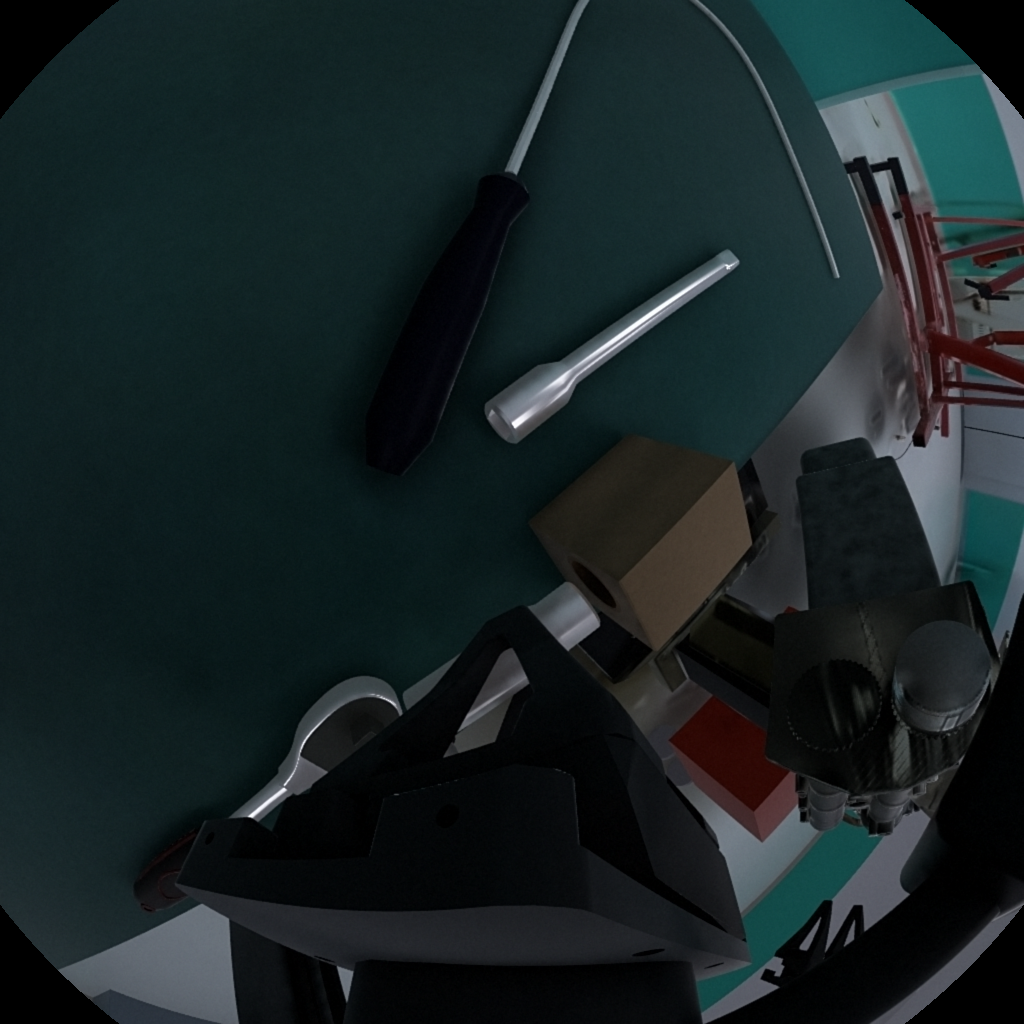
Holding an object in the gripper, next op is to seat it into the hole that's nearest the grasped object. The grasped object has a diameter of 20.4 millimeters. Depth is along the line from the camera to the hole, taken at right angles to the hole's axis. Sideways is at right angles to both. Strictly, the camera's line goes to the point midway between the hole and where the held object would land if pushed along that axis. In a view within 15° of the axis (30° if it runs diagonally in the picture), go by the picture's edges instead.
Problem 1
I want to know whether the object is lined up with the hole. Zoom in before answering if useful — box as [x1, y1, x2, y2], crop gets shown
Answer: [450, 490, 680, 720]
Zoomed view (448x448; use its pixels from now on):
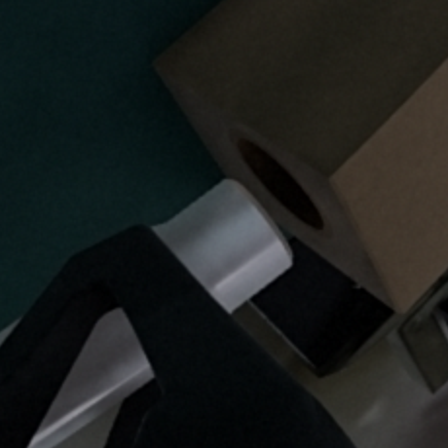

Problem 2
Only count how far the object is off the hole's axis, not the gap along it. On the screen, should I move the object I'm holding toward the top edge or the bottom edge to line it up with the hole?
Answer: top

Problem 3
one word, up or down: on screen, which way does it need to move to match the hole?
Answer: up

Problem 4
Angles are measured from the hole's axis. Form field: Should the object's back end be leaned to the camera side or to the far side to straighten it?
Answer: The back end should be leaned 2° to the camera side.

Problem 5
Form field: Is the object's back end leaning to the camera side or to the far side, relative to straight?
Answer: The back end leans 2° to the far side.

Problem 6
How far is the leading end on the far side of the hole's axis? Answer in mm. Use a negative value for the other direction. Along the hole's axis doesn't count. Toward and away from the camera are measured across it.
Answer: -6.7

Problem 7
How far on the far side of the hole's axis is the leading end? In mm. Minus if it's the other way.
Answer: -6.7

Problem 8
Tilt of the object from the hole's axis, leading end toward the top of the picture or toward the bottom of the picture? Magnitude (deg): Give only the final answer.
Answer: Down, 6°

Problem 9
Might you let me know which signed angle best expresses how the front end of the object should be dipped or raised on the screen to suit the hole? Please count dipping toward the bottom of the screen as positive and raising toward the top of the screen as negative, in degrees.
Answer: -6°

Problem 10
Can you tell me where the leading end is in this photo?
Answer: (262, 219)

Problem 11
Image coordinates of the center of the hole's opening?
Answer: (279, 184)

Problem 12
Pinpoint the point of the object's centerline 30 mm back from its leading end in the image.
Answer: (114, 328)

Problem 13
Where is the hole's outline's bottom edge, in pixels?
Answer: (322, 229)

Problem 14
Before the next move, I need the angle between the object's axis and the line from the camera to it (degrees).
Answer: 82°

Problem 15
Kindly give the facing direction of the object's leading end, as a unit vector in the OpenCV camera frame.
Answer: [0.81, -0.57, 0.13]

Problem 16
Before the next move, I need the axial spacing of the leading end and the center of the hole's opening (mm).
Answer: 7.6 mm

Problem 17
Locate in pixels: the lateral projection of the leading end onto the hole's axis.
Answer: (248, 214)

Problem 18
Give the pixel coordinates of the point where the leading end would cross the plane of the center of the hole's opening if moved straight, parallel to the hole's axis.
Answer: (295, 188)

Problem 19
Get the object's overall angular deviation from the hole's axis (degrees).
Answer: 6°
